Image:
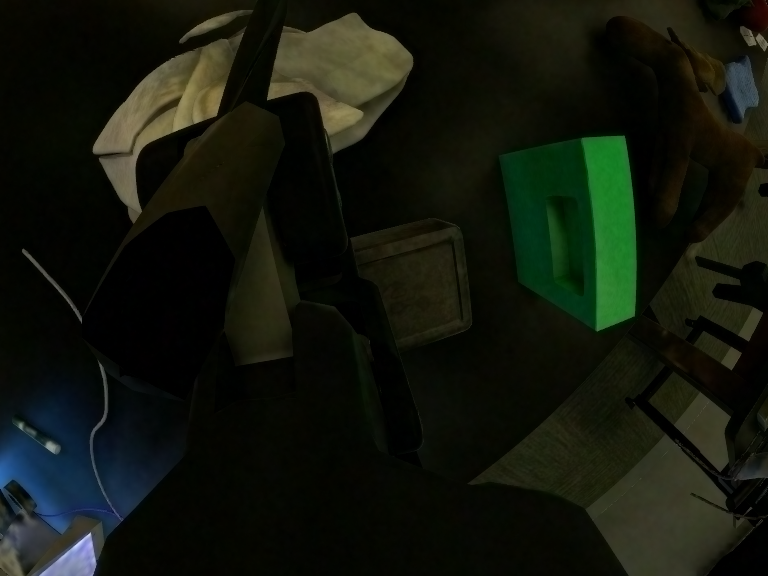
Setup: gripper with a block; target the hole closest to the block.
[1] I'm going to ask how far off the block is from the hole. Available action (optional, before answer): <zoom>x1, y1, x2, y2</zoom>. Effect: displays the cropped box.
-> <zoom>320, 50, 660, 390</zoom>
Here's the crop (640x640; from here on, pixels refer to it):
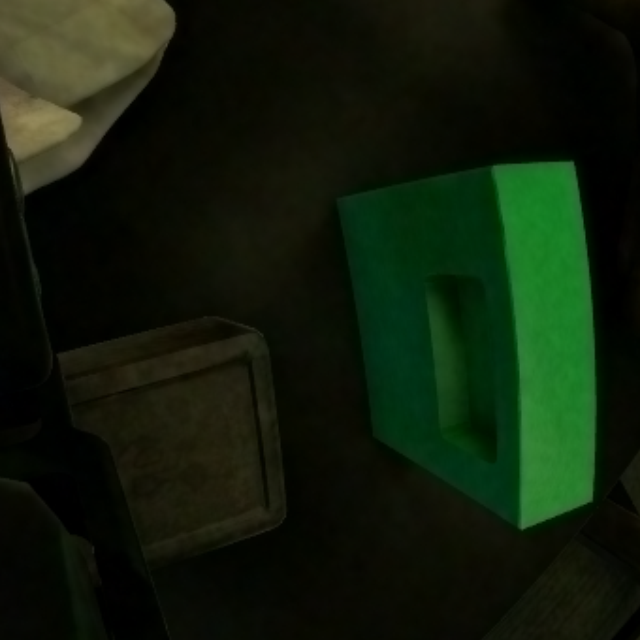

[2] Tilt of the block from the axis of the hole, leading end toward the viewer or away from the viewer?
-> Away

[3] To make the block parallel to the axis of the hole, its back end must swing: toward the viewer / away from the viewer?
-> Away

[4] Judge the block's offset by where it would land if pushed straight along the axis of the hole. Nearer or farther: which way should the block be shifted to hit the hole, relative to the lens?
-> Farther

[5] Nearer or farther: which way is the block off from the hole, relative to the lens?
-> Nearer

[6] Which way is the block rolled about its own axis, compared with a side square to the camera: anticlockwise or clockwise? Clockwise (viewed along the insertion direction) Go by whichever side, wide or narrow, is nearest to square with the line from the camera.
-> Clockwise

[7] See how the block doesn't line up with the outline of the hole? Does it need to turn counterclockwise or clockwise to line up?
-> counterclockwise

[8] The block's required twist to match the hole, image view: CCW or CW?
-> CCW

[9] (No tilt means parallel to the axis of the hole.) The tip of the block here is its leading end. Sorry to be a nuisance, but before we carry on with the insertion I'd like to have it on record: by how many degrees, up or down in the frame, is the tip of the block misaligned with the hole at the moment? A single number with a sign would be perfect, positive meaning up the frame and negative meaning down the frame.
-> +2°

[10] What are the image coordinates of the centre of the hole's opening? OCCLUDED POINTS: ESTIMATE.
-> (461, 365)

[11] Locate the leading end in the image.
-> (258, 415)

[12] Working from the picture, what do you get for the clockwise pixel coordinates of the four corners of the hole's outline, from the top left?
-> (422, 272), (483, 276), (497, 467), (440, 437)

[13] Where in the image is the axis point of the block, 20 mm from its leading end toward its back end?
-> (186, 436)

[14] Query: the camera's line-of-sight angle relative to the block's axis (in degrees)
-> 68

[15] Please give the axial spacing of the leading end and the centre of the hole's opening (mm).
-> 66.4

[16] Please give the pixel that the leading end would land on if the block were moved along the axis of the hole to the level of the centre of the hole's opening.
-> (471, 362)
